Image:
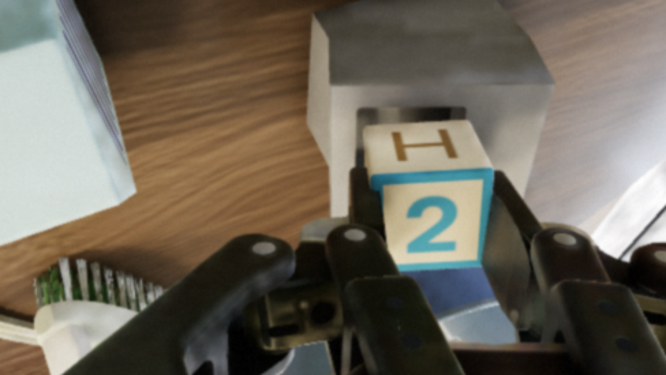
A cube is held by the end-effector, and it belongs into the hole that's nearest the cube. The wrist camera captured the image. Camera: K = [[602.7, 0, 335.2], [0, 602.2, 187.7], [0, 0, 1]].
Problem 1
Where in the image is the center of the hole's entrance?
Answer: (407, 151)

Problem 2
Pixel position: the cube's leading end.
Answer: (415, 167)

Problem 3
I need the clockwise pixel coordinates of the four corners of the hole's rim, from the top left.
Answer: (356, 107), (467, 106), (452, 189), (354, 190)

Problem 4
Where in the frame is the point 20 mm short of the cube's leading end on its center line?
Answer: (425, 202)

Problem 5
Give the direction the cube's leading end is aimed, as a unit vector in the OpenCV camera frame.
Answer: [-0.02, -0.50, 0.86]

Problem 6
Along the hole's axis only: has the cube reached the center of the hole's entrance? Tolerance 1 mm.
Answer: No

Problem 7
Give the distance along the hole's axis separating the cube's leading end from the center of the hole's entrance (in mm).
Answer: 9

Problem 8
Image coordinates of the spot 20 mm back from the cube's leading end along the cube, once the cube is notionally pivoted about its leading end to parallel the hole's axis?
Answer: (424, 213)

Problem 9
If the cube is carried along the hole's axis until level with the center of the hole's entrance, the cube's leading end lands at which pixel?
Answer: (412, 149)

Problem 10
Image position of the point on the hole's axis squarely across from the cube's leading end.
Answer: (411, 169)

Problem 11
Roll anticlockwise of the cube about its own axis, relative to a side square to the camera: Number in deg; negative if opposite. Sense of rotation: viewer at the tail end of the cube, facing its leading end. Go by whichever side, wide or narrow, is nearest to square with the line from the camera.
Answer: -13.9

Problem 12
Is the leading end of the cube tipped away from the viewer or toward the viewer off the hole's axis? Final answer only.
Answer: Away

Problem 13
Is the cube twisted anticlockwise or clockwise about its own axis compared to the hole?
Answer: Anticlockwise

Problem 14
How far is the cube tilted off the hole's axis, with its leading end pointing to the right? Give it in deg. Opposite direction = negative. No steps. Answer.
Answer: -2.2

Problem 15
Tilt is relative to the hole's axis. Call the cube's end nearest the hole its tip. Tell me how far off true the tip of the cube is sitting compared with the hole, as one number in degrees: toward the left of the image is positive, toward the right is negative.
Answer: 2.2°

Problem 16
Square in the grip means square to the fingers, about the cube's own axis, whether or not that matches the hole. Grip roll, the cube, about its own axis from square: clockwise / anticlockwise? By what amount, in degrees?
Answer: 5.7 deg anticlockwise

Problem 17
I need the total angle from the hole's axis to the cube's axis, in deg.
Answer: 10.9
